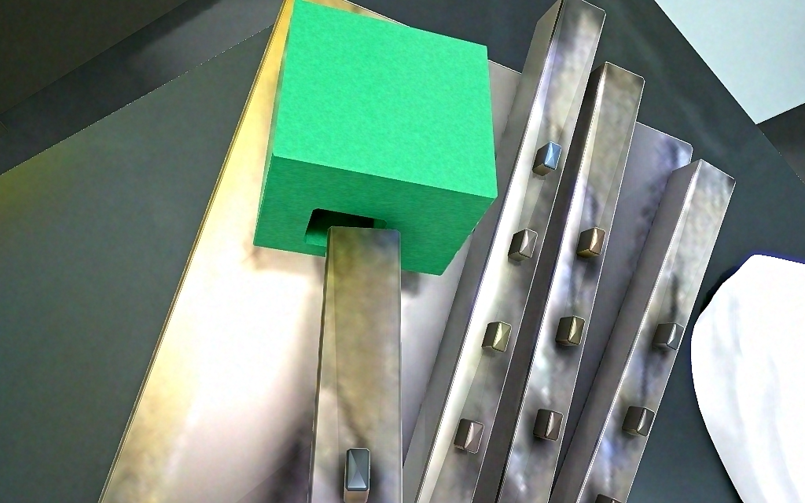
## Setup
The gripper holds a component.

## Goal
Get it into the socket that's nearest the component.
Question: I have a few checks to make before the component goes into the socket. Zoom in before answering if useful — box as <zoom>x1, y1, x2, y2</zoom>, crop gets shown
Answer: <zoom>210, 83, 630, 503</zoom>
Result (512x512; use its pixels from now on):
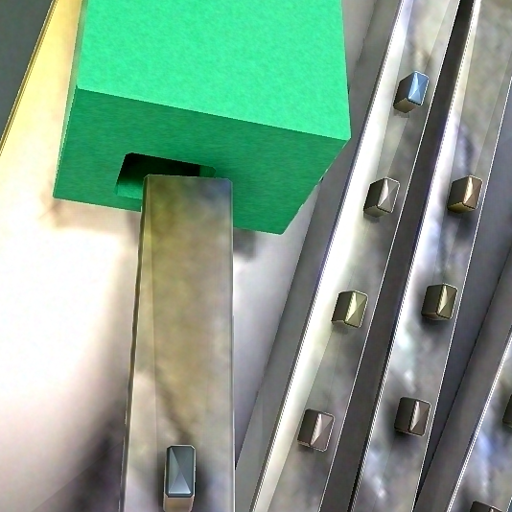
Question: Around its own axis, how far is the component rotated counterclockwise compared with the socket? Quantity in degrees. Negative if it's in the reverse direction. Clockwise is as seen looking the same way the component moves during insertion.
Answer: 11
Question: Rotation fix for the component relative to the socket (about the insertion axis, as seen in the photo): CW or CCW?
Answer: CW
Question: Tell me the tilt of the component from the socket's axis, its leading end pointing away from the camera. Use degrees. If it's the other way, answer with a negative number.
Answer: 6
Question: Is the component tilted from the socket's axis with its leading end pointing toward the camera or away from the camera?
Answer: Away
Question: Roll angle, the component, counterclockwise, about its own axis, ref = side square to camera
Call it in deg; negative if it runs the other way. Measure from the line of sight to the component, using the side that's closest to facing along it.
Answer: -2
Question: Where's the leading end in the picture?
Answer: (186, 197)
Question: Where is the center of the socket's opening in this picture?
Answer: (163, 181)
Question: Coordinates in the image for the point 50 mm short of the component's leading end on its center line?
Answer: (178, 424)
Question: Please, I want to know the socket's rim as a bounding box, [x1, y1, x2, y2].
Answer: [112, 151, 217, 208]
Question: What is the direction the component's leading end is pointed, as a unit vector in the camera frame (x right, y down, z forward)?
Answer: [-0.01, -0.79, 0.61]
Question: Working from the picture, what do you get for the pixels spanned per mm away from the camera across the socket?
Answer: 2.6
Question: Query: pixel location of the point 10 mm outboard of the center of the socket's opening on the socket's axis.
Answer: (160, 222)
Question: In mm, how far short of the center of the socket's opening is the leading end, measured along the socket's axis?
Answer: 3.7 mm
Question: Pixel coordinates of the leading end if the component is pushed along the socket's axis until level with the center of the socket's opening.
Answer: (187, 182)
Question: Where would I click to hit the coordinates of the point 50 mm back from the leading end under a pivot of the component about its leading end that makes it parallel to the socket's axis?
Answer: (174, 433)
